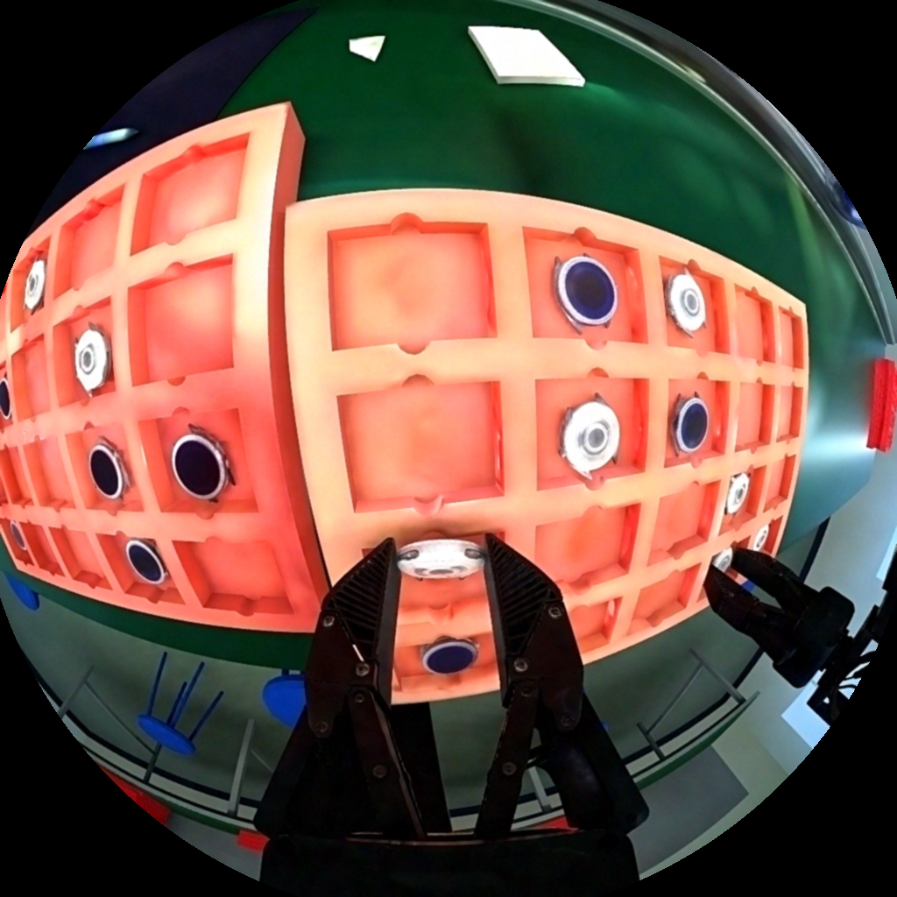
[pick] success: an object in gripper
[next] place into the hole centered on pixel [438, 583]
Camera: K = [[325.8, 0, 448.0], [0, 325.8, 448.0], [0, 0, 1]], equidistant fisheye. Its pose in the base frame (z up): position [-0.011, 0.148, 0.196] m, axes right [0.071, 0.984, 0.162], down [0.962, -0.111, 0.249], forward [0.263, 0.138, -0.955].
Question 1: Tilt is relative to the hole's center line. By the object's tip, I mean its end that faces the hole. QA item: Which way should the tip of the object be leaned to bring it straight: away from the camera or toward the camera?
The tip should be leaned 38.0° away from the camera.

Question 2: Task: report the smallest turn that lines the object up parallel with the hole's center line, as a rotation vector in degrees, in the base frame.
[-8, -39, 0]

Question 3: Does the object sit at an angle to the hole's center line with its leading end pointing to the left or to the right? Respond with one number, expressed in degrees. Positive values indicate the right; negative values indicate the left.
11.2

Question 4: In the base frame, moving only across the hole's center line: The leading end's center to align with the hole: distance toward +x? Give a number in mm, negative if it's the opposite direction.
33.8

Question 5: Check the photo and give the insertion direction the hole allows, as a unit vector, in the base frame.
[0.00, 0.00, -1.00]

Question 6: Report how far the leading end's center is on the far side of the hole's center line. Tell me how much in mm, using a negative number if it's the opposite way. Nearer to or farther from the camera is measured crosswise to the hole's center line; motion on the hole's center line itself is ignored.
-33.5

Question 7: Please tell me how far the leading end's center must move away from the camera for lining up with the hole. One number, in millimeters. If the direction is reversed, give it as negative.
33.5

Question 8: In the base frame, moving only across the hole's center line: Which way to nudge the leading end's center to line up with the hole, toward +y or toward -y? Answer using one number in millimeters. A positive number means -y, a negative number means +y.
1.3

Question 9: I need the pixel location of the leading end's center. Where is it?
(440, 551)

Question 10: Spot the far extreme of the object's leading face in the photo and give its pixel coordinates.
(448, 563)

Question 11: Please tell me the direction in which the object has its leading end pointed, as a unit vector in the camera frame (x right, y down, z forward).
[-0.04, -0.80, 0.59]

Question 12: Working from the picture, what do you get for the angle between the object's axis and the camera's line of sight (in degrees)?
71.7 degrees

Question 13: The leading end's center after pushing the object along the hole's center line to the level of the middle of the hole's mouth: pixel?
(435, 533)

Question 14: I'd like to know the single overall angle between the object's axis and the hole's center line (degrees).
39.3 degrees
